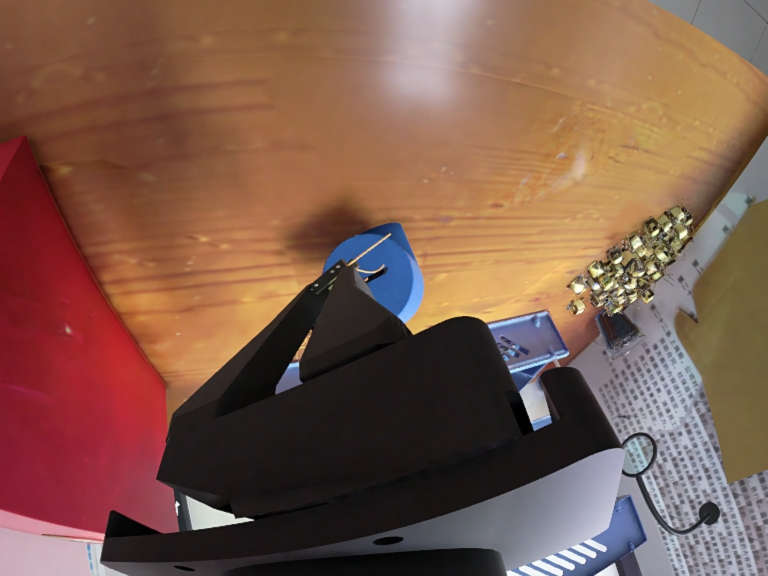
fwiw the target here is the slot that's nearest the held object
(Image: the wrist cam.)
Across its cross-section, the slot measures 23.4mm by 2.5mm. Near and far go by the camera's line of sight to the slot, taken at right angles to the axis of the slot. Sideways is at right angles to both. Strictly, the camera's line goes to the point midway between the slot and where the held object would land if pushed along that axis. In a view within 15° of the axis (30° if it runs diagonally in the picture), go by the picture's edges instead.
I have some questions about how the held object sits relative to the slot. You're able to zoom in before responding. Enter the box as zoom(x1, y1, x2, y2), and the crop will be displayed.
zoom(310, 220, 450, 360)
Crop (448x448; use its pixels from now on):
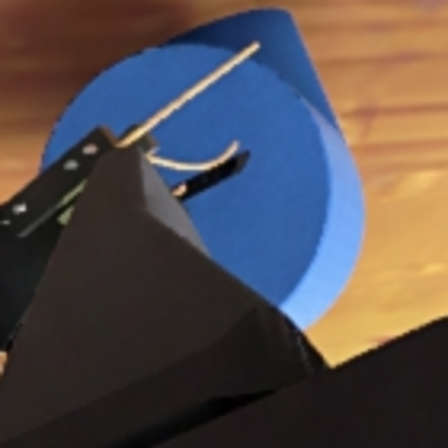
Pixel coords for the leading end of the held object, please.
(178, 191)
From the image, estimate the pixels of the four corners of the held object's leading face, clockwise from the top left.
(120, 234), (233, 143), (237, 148), (124, 238)
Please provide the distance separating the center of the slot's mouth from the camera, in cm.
20.3 cm
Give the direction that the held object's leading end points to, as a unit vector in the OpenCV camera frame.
[0.17, -0.09, 0.98]
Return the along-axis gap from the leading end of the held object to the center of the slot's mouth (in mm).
22.6
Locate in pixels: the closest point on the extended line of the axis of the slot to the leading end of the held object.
(129, 175)
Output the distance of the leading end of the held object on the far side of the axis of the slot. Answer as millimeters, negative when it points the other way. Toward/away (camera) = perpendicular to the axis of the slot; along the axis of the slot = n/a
-8.0
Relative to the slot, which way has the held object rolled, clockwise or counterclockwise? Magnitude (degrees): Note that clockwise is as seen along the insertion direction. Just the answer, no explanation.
11° counterclockwise
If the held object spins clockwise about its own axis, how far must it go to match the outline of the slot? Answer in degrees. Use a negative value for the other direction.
11
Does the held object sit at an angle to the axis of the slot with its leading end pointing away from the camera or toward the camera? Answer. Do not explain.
Away
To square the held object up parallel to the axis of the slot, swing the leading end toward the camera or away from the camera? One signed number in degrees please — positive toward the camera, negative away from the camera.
9
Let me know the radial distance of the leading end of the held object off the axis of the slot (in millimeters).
8.0
